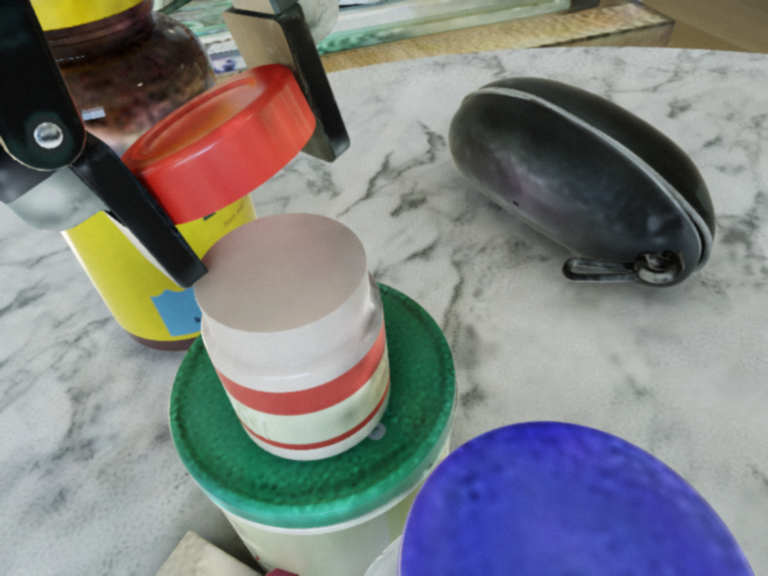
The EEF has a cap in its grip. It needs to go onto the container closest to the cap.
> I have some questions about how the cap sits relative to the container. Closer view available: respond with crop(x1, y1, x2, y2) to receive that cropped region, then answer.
crop(10, 30, 440, 460)
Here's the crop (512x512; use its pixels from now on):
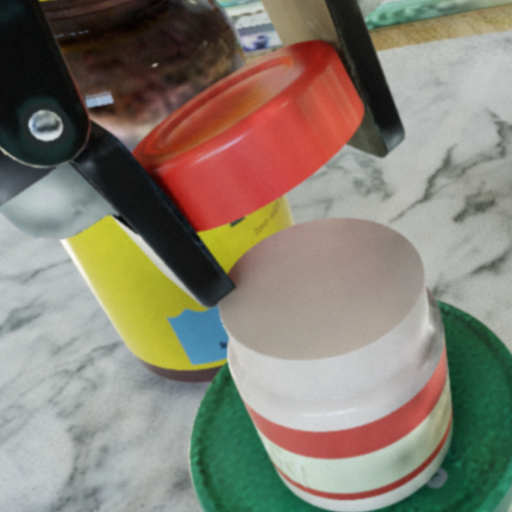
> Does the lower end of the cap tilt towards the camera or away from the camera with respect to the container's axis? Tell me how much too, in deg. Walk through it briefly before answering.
If it were straight, the cap would be seen about 60° from end-on
It's seen about 74° from end-on
Its tail end leans 74 - 60 = 14° away from the camera, so its lower end points towards the camera
So: towards, 14°
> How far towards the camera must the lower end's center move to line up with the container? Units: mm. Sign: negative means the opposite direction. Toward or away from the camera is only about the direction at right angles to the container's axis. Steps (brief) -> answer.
Lower end at (267, 160), container at (321, 280)
Gap along the axis ≈ 15.7 mm
Pushed straight on, it lands at (286, 224)
Its miss has a component of 63.4 px away from the camera
Scale that way ≈ 3.1 px/mm
Offset = 63.4 / 3.1 = 20.5 mm
So: 20.5
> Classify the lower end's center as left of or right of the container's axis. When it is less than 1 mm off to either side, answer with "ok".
left
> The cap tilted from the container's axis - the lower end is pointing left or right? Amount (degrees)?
right, 18°
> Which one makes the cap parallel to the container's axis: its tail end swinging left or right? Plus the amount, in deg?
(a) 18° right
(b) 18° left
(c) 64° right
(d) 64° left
a
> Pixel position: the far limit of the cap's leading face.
(266, 127)
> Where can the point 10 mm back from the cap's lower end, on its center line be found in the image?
(235, 116)
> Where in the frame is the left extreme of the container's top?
(216, 309)
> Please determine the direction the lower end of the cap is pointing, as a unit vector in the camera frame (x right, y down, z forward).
[0.42, 0.70, 0.57]
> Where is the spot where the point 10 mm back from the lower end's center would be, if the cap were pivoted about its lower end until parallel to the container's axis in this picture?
(253, 114)
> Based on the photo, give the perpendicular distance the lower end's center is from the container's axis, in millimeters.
20.8 mm
